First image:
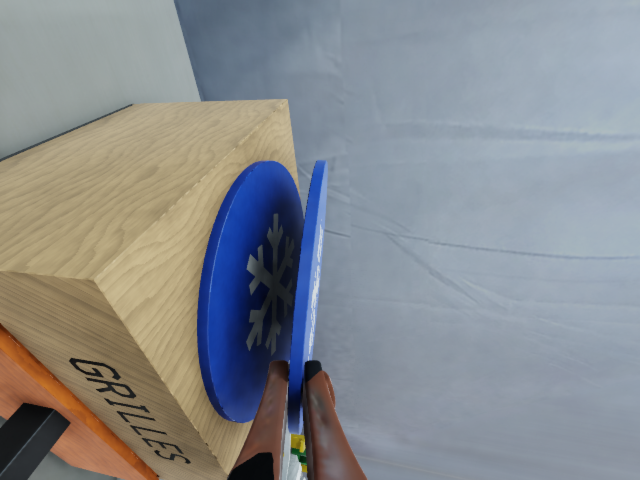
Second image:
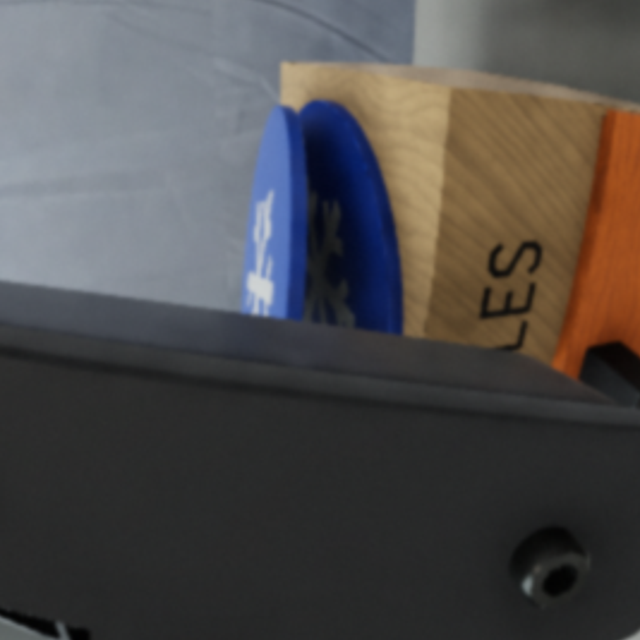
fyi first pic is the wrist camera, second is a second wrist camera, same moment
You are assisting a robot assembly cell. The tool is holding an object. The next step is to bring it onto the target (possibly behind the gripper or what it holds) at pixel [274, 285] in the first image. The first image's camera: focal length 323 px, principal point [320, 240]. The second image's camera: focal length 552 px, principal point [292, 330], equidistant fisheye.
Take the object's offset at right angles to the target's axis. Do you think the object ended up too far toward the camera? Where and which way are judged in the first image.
Yes
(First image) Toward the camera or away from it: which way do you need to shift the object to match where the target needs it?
Away
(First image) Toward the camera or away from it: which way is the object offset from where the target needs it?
Toward
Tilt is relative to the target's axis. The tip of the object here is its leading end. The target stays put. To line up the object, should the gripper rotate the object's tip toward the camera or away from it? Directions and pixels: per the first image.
Rotate the tip 10° away from the camera.
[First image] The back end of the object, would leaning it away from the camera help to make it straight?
No
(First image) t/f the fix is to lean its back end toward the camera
true
